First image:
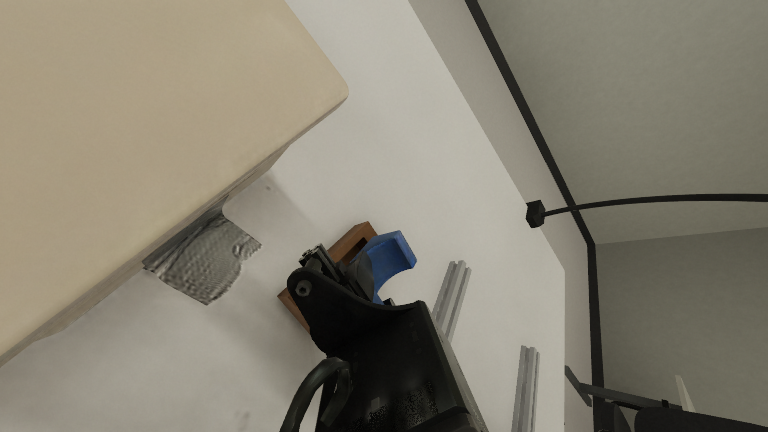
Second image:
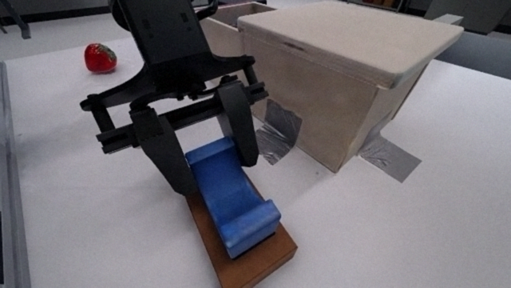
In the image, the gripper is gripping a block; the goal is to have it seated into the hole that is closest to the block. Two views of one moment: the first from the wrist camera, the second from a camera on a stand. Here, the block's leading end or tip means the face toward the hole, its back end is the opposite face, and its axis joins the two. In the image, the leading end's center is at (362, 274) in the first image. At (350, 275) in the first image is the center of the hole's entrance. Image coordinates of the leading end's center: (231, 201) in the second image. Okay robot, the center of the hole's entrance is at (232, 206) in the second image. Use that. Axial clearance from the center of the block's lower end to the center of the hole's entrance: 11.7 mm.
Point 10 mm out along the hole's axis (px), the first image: (358, 275)
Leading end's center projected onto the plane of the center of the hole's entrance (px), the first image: (353, 275)
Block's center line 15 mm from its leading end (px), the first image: (376, 273)
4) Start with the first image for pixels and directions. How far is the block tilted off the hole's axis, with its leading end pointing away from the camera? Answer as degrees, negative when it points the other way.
-7
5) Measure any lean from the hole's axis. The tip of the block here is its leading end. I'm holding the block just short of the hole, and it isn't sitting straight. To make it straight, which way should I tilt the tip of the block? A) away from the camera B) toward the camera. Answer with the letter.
A
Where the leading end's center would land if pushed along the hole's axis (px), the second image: (232, 210)
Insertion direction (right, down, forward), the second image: [-0.02, 0.71, 0.71]
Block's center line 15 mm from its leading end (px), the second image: (229, 191)
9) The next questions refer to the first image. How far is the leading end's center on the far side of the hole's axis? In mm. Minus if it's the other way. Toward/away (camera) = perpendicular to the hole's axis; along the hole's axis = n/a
2.4
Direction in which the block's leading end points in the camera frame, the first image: [-0.73, 0.23, 0.64]
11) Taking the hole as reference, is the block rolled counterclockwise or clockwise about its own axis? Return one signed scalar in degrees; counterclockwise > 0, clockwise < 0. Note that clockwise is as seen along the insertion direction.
-1
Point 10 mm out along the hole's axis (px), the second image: (232, 199)
